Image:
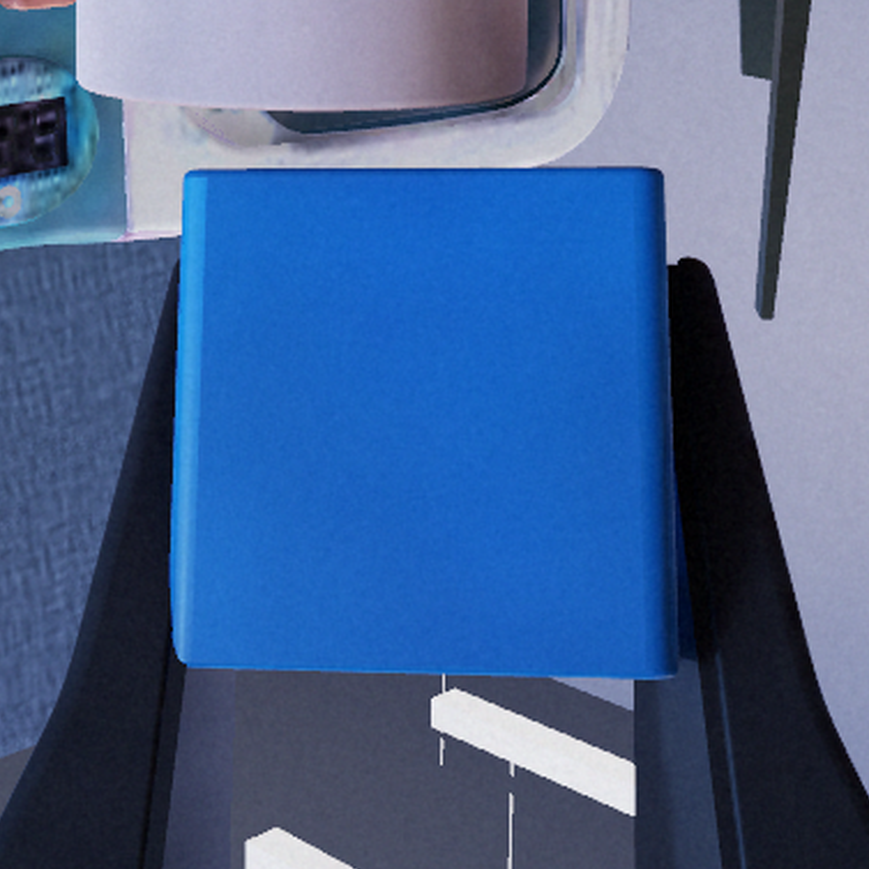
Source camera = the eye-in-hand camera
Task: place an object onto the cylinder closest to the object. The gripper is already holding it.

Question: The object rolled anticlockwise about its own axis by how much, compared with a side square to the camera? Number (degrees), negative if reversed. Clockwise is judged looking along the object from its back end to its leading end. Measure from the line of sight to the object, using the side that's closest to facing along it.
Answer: 6
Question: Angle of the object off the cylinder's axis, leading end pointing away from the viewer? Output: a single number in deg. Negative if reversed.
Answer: 15
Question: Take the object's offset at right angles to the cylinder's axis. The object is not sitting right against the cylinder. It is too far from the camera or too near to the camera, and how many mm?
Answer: Too far from the camera, by 3 mm.
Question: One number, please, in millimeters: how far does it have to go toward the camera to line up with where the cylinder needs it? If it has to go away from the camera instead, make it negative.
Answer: +3 mm
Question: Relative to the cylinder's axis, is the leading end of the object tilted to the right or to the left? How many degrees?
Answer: 0°
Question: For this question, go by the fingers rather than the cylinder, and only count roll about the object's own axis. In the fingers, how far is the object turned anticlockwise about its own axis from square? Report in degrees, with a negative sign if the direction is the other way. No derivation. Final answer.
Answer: 7
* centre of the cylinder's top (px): (302, 84)
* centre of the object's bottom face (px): (442, 191)
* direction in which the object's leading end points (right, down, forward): [0.01, -0.99, 0.14]
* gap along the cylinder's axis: 7 mm
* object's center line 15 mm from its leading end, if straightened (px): (439, 412)
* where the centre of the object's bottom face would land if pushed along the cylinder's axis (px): (444, 81)
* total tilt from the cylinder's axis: 15°
